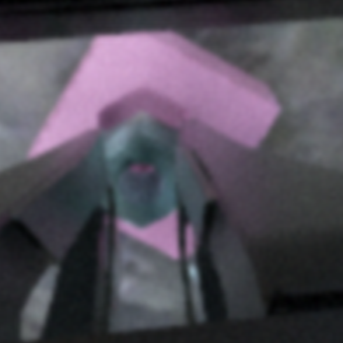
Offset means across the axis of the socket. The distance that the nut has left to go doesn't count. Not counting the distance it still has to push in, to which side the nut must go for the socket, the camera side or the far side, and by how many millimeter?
To the far side, 3.2 mm.
